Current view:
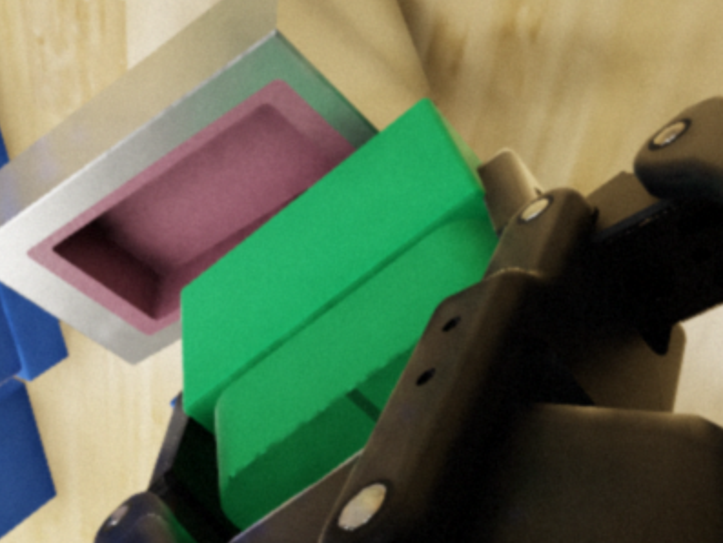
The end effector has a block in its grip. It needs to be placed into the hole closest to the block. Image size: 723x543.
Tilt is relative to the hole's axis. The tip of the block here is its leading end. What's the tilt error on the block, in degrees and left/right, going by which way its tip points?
6° left
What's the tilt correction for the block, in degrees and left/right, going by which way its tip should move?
6° right
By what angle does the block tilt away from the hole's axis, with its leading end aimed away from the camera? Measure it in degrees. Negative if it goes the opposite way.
+16
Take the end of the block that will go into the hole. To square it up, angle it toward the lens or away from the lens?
Toward the lens
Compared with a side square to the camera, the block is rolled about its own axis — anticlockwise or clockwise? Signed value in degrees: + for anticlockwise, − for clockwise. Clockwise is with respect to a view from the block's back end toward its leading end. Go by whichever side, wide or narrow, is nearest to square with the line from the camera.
+24
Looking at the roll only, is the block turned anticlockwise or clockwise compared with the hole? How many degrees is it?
1 deg clockwise
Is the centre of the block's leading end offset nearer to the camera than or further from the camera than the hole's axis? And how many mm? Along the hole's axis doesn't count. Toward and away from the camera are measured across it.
8 mm nearer
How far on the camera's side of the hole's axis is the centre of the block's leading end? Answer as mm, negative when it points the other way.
+8
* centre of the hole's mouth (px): (205, 223)
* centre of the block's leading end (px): (346, 248)
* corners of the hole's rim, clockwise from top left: (49, 249), (267, 100), (369, 196), (156, 321)
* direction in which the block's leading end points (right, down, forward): [-0.13, -0.52, 0.84]
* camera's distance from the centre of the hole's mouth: 21.8 cm
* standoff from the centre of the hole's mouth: 13 mm
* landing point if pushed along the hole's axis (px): (345, 204)
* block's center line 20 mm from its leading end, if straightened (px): (348, 324)
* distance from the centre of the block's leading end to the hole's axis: 30 mm
